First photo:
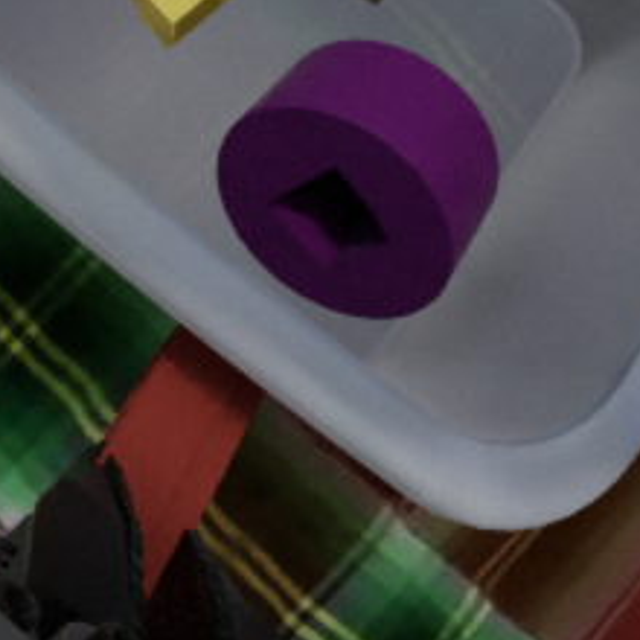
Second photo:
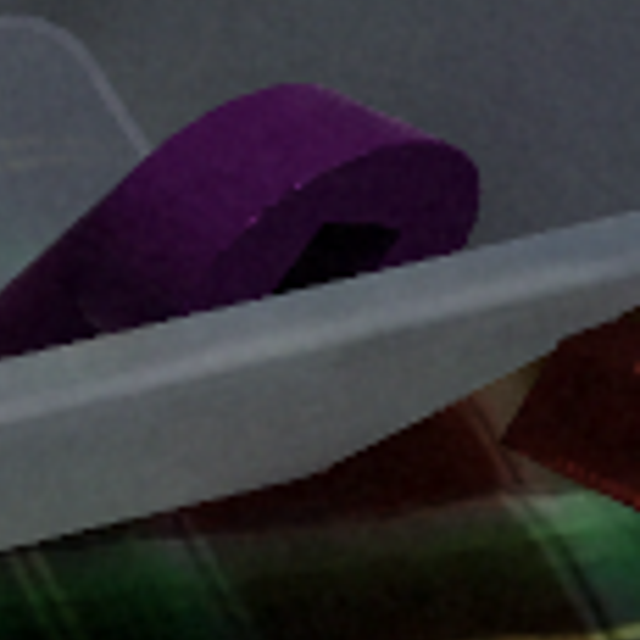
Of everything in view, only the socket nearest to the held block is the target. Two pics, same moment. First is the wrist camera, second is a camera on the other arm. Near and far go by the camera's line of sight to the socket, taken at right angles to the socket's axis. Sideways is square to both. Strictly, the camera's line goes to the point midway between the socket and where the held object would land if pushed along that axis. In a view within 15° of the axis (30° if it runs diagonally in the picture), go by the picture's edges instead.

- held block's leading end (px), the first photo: (212, 363)
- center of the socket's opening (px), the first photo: (328, 220)
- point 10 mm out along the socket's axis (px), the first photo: (307, 248)
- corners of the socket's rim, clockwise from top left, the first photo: (266, 202), (335, 166), (394, 239), (322, 268)
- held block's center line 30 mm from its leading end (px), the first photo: (135, 498)
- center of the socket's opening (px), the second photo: (324, 279)
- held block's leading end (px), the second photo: (572, 376)
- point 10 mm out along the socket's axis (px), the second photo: (364, 303)
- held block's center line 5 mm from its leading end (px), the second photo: (602, 390)
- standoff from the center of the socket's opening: 51.3 mm
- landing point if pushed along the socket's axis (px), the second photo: (336, 247)
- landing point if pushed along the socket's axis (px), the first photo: (340, 200)
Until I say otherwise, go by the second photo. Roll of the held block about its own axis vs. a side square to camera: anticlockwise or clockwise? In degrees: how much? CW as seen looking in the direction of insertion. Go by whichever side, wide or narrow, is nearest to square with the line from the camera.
anticlockwise, 32°
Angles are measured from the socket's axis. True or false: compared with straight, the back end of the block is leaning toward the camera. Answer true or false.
false
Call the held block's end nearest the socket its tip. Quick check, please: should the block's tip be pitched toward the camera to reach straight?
No
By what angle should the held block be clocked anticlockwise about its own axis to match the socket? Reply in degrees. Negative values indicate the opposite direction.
-17
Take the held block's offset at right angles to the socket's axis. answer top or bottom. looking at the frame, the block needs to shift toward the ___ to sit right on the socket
bottom
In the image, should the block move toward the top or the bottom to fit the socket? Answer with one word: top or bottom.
bottom
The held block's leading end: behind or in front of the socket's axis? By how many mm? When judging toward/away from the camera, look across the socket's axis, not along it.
in front, 5.2 mm
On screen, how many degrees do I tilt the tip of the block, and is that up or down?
5°, up
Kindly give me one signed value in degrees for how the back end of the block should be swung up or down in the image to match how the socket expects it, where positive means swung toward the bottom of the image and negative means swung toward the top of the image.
+5°
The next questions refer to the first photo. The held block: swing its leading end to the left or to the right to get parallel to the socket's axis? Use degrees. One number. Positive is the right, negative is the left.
+8
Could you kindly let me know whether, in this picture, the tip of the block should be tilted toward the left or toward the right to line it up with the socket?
The tip should be tilted toward the right.
